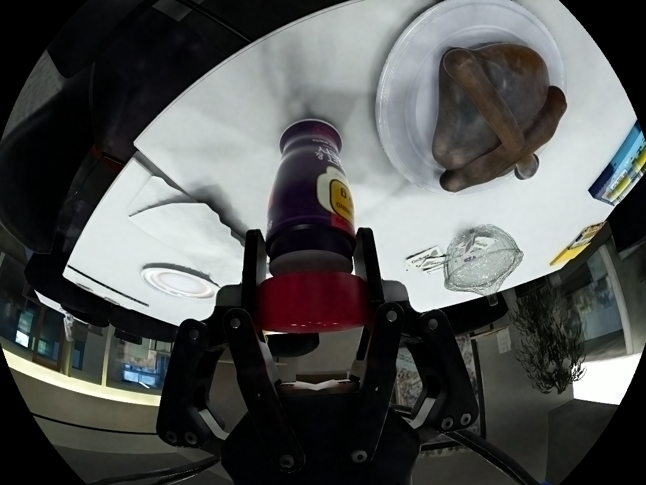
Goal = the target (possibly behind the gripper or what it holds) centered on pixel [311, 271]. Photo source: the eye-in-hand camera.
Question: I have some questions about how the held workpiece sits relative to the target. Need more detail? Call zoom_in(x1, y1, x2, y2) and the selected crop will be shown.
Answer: zoom_in(240, 160, 420, 340)
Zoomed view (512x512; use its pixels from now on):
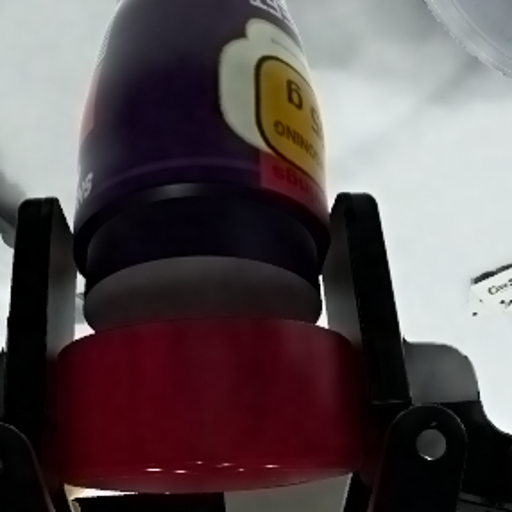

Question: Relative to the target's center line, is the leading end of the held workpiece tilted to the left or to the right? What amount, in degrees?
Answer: Left, 2°

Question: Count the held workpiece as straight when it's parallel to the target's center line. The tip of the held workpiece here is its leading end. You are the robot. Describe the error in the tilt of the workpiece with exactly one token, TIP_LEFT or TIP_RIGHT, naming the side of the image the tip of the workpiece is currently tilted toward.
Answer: TIP_LEFT

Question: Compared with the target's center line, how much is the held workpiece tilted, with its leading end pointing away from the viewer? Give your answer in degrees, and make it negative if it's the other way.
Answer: -7

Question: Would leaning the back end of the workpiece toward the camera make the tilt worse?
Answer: No

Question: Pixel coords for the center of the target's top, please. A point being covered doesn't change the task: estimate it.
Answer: (202,317)

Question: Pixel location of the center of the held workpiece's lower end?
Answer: (204,361)

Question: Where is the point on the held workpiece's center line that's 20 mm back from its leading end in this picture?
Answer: (210,479)

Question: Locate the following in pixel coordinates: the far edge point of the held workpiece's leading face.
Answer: (204,391)

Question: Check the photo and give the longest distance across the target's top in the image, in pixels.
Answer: 237 px

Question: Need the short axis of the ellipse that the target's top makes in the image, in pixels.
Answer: 103 px

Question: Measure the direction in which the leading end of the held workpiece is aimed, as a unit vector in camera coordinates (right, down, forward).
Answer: [-0.06, -0.91, 0.42]

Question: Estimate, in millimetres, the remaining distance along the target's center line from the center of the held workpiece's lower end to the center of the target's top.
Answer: 8 mm

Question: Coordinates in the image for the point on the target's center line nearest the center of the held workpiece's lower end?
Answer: (203,360)

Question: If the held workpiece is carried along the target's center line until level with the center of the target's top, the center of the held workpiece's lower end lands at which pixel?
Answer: (204,318)

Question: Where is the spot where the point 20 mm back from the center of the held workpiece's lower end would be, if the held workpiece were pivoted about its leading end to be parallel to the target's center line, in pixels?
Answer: (207,477)
